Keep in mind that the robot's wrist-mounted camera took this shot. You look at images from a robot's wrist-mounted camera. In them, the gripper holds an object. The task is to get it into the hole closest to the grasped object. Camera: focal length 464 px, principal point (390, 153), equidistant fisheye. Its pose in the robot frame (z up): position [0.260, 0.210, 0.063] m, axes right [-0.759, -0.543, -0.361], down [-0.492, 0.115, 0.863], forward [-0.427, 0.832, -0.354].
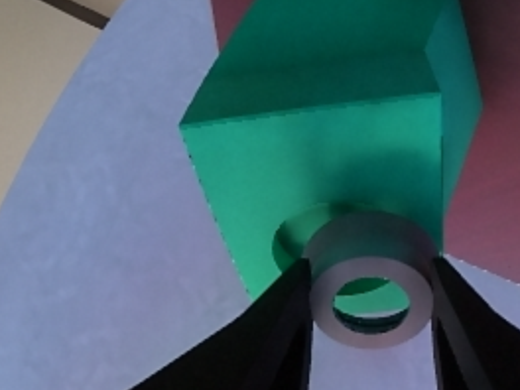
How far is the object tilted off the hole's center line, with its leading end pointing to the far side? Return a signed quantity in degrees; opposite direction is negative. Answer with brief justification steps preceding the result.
Leading end at (371, 270)
10 mm back along its center line: (371, 293)
If it were straight, that would be at (373, 299)
The difference has a component of 5.1 px to the near side
At about 2.35 px/mm, that's 5.1 / 2.35 = 2.2 mm
Its rear end leans asin(2.2 / 10) = 13° that way, so its leading end points to the far side
=> 13

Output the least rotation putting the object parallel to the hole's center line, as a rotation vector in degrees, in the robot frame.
[-8, -8, -7]

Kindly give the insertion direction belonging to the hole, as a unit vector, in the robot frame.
[0.00, 0.66, -0.75]

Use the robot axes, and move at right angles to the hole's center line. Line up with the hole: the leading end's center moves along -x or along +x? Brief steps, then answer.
Move right ≈ -8.0 mm, along [-0.77, -0.48, -0.42]
Move to the far side ≈ -0.6 mm, along [-0.63, 0.58, 0.51]
x: -8.0 × -0.77 + -0.6 × -0.63 = 6.5 mm
=> +x

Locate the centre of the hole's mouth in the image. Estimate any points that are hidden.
(341, 253)

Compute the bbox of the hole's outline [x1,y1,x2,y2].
[272, 201, 410, 295]

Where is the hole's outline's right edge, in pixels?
(410, 250)

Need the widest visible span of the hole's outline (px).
139 px

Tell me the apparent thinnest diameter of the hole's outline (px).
94 px

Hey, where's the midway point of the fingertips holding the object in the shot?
(371, 276)

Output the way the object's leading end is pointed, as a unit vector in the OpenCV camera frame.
[-0.03, -0.38, 0.92]

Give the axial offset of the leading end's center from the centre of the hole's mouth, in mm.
6.3 mm

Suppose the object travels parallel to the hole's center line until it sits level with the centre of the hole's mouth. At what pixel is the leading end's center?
(369, 253)
